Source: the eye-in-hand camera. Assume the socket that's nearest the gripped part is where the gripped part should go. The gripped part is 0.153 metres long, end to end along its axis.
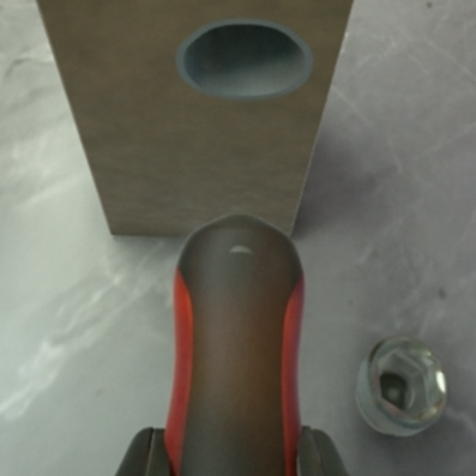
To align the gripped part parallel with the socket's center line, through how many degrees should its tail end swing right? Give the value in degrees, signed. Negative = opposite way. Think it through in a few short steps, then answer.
Leading end at (241, 219)
30 mm back along its center line: (232, 444)
If it were straight, that would be at (238, 444)
The difference has a component of 5.8 px left
At about 7.49 px/mm, that's 5.8 / 7.49 = 0.8 mm
Its tail end leans asin(0.8 / 30) = 2° that way, so its leading end points right
Final answer: 2

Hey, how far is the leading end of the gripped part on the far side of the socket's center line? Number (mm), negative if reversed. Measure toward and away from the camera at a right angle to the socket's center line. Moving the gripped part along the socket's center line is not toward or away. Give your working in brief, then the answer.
Leading end at (241, 219), socket at (244, 63)
Gap along the axis ≈ 28.9 mm
Pushed straight in, it lands at (243, 71)
Its miss has a component of 7.6 px away from the camera
Scale that way ≈ 3.08 px/mm
Offset = 7.6 / 3.08 = 2.5 mm
Final answer: 2.5

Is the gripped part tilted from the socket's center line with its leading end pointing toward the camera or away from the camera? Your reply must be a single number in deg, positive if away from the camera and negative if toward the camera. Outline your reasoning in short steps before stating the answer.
If it were straight, the gripped part would be seen about 68° from end-on
It's seen about 80° from end-on
Its tail end leans 80 - 68 = 12° away from the camera, so its leading end points toward the camera
Final answer: -12

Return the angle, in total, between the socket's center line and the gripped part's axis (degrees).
12
